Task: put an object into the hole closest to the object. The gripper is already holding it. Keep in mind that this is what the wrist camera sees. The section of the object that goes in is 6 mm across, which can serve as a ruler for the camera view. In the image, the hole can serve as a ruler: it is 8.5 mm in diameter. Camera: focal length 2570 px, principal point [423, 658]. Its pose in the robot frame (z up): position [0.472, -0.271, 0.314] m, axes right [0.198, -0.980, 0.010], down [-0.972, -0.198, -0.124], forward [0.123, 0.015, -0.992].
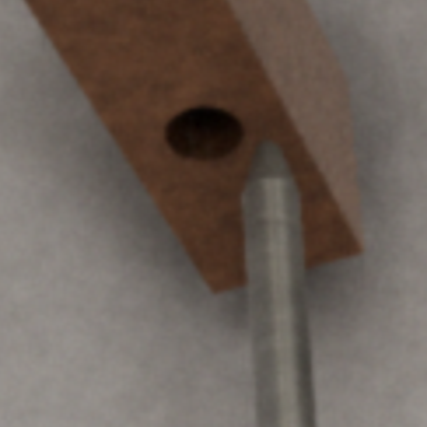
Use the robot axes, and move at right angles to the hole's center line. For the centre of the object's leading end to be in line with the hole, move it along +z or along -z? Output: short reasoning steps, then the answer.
Move right ≈ -6.7 mm, along [0.27, -0.96, -0.04]
Move to the far side ≈ 1.8 mm, along [-0.39, -0.07, -0.92]
z: -6.7 × -0.04 + 1.8 × -0.92 = -1.4 mm
Final answer: -z
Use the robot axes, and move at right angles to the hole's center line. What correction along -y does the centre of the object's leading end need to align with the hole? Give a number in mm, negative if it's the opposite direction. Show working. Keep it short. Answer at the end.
Move right ≈ -6.7 mm, along [0.27, -0.96, -0.04]
Move to the far side ≈ 1.8 mm, along [-0.39, -0.07, -0.92]
y: -6.7 × -0.96 + 1.8 × -0.07 = 6.3 mm
Final answer: -6.3
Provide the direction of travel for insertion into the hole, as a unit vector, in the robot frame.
[0.88, 0.26, -0.39]
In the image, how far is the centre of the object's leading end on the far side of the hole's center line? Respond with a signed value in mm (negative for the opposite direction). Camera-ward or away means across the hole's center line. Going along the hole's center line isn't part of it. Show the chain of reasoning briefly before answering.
Leading end at [267, 147], hole at [204, 133]
Gap along the axis ≈ 4.0 mm
Pushed straight in, it lands at [265, 118]
Its miss has a component of 11.6 px to the near side
Scale that way ≈ 6.34 px/mm
Offset = 11.6 / 6.34 = 1.8 mm
Final answer: -1.8
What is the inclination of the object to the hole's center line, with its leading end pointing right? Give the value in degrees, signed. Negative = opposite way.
0
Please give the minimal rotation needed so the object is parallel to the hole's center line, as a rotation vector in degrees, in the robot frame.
[0, -1, 0]
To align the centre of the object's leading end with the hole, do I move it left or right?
left
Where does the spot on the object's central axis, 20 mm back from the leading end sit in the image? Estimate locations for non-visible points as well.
[277, 292]
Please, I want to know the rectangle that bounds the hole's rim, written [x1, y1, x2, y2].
[165, 106, 243, 160]
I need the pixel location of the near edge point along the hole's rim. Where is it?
[202, 106]
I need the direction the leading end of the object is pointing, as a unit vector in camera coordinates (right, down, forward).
[-0.08, -0.85, 0.52]
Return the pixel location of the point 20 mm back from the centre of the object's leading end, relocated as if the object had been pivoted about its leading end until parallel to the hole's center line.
[278, 294]
